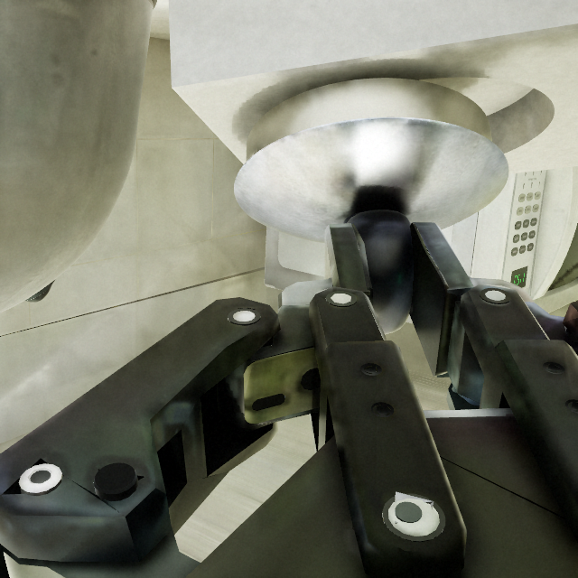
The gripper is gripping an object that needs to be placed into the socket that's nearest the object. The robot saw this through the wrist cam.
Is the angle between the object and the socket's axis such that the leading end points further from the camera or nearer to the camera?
further

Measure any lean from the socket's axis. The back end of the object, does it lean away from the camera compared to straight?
No

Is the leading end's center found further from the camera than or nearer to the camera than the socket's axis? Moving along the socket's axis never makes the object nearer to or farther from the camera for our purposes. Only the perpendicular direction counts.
nearer

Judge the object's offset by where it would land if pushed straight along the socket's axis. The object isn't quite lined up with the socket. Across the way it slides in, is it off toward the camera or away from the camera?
toward

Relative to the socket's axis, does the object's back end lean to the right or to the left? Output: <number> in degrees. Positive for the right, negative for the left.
-1

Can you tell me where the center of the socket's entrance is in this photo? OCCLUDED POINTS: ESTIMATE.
(414, 136)

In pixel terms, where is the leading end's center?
(366, 149)

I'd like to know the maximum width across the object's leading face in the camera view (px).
244 px

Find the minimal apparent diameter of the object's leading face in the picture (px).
121 px

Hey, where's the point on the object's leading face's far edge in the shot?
(373, 200)

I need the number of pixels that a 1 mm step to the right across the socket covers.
3.4

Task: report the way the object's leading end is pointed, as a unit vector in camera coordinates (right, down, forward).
[-0.02, -0.95, 0.30]

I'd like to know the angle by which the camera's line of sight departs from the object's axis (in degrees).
61 degrees

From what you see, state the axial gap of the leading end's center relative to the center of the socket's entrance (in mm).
7.7 mm

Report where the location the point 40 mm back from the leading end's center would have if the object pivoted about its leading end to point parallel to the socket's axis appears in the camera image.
(376, 290)

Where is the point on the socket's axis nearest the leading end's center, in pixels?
(416, 161)

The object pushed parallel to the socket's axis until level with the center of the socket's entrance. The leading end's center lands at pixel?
(364, 123)
